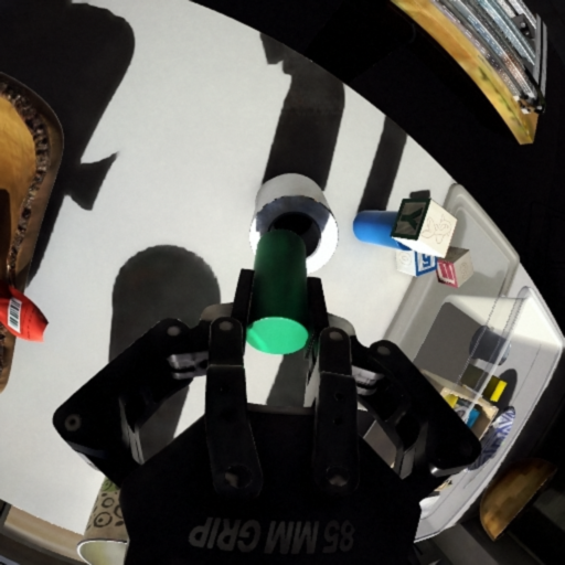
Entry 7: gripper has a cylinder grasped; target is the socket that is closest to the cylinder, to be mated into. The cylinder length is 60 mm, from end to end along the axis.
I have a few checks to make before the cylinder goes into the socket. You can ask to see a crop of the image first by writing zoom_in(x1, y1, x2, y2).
zoom_in(170, 170, 380, 380)
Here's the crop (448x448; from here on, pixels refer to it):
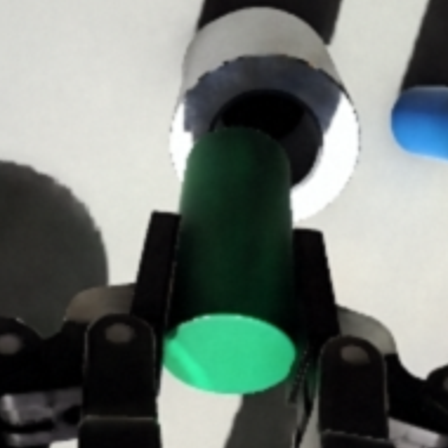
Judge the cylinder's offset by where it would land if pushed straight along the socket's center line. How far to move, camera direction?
4 mm toward the camera.
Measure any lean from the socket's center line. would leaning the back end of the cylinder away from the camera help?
no
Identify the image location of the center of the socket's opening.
(265, 146)
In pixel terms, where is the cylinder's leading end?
(237, 170)
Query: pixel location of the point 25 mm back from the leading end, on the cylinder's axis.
(233, 234)
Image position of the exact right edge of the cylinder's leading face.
(291, 169)
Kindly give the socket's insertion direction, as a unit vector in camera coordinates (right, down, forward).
[0.00, -0.55, 0.84]
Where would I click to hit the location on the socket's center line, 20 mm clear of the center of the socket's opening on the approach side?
(268, 180)
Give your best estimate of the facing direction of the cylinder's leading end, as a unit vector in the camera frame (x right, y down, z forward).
[0.03, -0.70, 0.71]
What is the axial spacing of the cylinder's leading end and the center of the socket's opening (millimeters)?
6 mm
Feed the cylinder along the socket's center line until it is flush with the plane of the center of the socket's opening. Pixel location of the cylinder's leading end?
(237, 161)
